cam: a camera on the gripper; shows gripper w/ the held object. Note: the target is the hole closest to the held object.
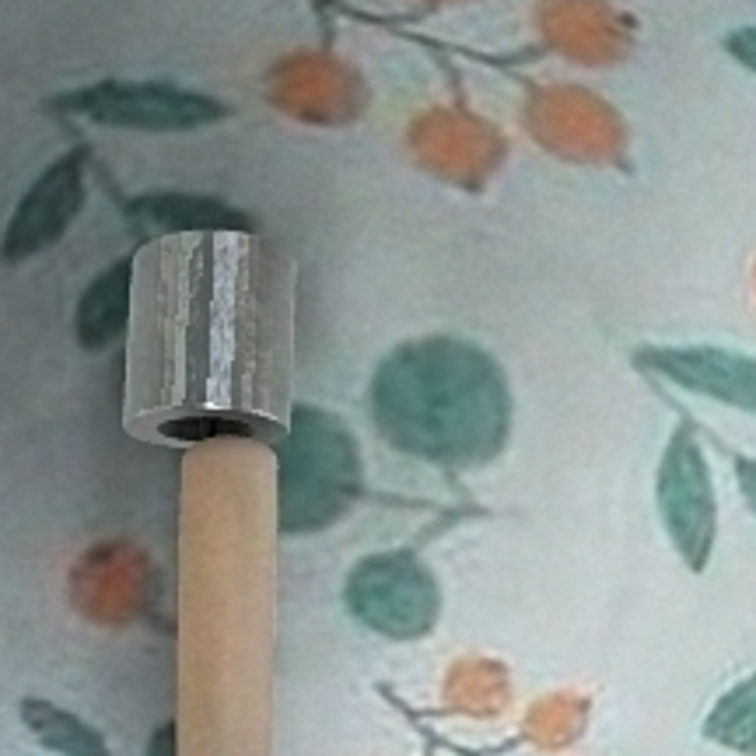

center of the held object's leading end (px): [230, 440]
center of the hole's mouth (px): [206, 430]
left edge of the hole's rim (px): [156, 429]
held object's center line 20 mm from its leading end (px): [227, 547]
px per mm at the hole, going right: 5.9
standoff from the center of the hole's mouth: 2 mm
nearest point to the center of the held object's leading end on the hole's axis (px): [206, 440]
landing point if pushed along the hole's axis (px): [230, 430]

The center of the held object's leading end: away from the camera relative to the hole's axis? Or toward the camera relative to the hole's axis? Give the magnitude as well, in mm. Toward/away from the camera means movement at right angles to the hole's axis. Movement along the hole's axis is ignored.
Can't tell exactly from this view: somewhere between 6 mm toward and 4 mm away. I'd look again from closer, or from another side.
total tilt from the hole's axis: 4°
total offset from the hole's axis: 4 mm
